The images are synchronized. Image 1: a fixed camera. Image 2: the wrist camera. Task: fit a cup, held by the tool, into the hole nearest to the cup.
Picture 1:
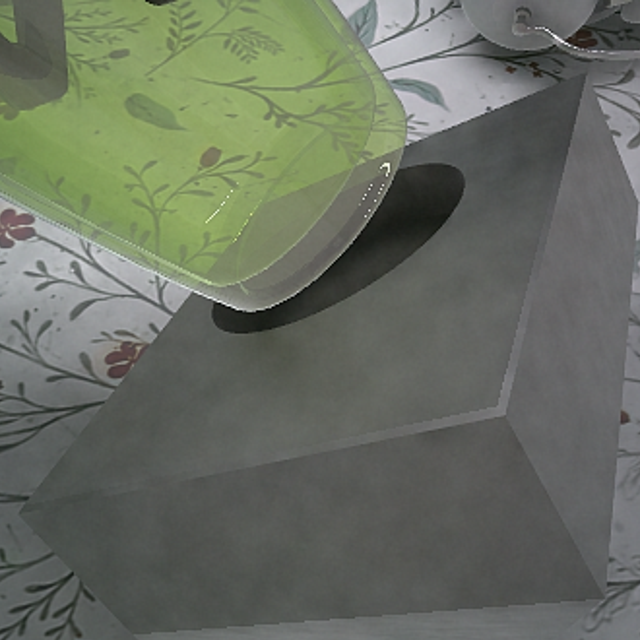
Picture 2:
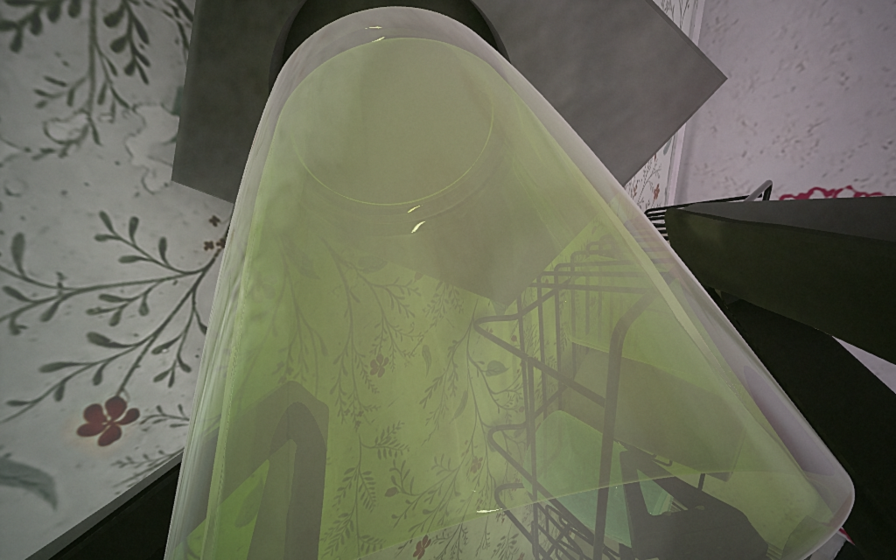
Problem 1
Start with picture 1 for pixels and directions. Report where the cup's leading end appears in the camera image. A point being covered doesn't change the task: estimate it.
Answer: x=313, y=204
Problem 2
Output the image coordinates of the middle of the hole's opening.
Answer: x=333, y=242
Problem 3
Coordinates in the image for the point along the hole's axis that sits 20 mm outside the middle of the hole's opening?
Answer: x=291, y=171
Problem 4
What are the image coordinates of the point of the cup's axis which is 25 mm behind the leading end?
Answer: x=232, y=136
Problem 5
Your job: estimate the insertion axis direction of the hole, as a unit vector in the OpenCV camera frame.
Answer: [0.48, 0.77, 0.43]
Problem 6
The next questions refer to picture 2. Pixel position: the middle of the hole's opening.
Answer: x=398, y=122
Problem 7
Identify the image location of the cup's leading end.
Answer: x=397, y=134
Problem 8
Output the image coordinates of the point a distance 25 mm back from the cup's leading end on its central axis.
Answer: x=415, y=206
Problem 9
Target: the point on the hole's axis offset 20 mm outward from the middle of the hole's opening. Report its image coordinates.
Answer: x=399, y=151
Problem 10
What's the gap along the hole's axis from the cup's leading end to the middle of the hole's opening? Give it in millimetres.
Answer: 10.7 mm
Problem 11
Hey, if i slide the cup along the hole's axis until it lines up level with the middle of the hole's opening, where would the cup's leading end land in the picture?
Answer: x=397, y=120
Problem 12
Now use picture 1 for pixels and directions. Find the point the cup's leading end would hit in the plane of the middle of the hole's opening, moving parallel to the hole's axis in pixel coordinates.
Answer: x=335, y=241
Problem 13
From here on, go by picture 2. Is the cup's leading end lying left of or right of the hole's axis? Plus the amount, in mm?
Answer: 0.3 mm left
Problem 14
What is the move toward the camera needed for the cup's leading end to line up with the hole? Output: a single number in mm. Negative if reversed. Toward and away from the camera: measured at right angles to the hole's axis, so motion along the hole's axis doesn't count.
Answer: -0.6
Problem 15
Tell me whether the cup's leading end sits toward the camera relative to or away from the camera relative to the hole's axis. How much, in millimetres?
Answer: 0.6 mm toward
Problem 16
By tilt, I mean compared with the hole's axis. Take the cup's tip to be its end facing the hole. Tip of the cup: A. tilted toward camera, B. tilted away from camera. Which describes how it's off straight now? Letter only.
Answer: A
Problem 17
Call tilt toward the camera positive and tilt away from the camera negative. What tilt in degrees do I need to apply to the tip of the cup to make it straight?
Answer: -18°
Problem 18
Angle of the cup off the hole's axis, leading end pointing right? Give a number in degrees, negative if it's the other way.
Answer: -9
